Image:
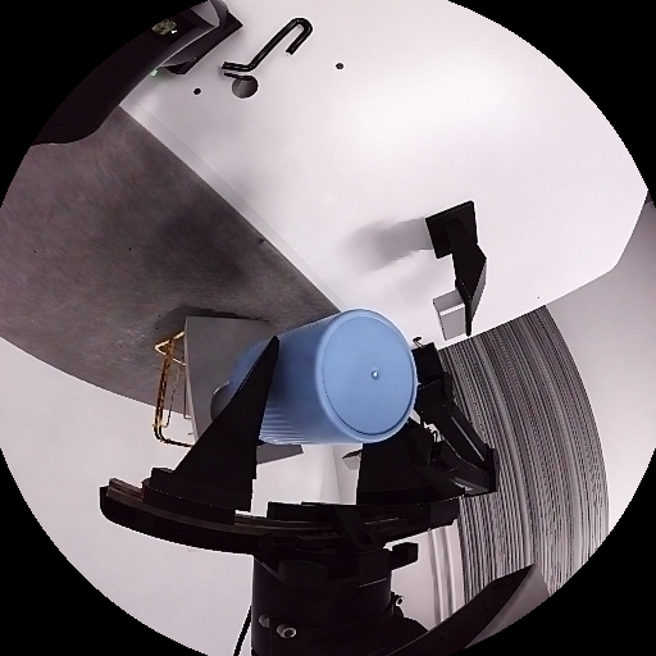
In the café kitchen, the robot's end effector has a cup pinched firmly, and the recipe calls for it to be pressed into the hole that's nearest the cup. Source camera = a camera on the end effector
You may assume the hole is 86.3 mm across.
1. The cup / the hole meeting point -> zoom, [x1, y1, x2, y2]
[110, 240, 430, 560]
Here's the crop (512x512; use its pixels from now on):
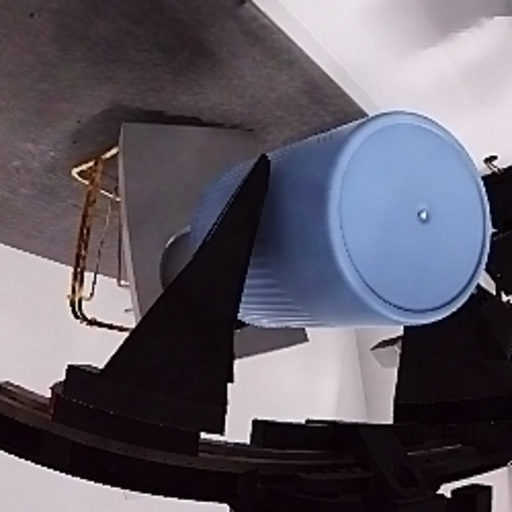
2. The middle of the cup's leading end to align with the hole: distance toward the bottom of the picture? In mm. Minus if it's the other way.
-8.6
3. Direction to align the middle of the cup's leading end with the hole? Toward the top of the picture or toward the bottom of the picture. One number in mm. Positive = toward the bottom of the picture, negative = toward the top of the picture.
-8.6
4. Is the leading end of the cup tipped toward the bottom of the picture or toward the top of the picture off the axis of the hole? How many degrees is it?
up, 15°
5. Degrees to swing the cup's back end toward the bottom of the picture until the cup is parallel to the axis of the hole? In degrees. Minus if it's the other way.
-15
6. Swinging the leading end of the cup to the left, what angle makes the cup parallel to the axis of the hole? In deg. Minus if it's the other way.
1
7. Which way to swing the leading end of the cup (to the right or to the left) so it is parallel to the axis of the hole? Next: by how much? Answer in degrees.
left, 1°
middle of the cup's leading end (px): [274, 241]
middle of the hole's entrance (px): [217, 275]
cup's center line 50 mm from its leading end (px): [321, 233]
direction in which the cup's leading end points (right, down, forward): [-0.52, 0.29, 0.80]
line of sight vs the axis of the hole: 21°
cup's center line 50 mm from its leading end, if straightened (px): [327, 201]
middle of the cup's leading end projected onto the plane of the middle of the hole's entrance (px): [214, 286]
